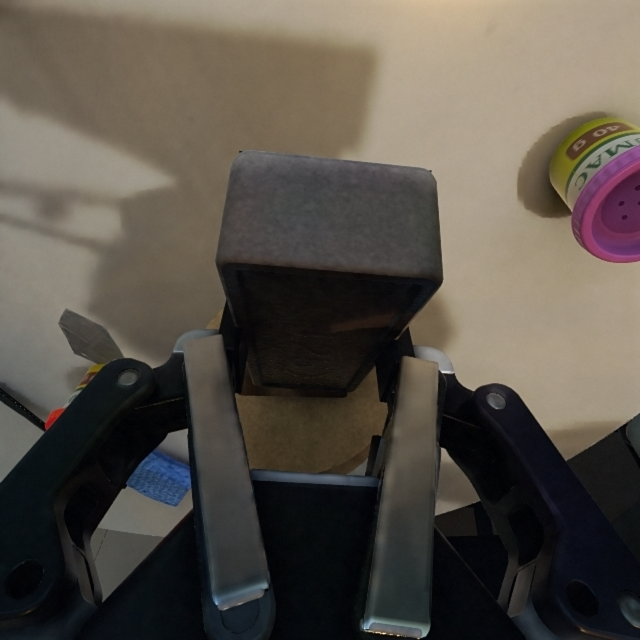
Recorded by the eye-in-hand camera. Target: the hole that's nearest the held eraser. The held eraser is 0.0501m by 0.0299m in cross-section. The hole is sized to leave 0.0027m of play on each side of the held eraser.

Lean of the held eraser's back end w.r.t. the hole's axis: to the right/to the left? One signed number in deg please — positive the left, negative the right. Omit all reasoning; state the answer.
-6

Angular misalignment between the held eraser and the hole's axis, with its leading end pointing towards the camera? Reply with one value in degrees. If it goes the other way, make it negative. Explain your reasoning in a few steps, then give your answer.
Leading end at (305, 361)
50 mm back along its center line: (312, 327)
If it were straight, that would be at (294, 313)
The difference has a component of 17.0 px nearer to the camera
At about 2.23 px/mm, that's 17.0 / 2.23 = 7.6 mm
Its back end leans asin(7.6 / 50) = 9° that way, so its leading end points further from the camera
So: -9

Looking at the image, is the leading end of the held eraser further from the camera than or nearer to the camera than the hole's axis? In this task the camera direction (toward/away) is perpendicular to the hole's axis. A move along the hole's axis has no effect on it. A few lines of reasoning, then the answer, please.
Leading end at (305, 361), hole at (294, 363)
Gap along the axis ≈ 5.4 mm
Pushed straight in, it lands at (306, 365)
Its miss has a component of 5.2 px nearer to the camera
Scale that way ≈ 1.79 px/mm
Offset = 5.2 / 1.79 = 2.9 mm
So: nearer

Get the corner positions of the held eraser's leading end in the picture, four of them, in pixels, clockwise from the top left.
(262, 330), (352, 337), (350, 393), (256, 387)

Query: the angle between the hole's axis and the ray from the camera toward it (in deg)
23°

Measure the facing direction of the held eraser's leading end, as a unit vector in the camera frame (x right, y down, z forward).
[-0.09, 0.36, 0.93]
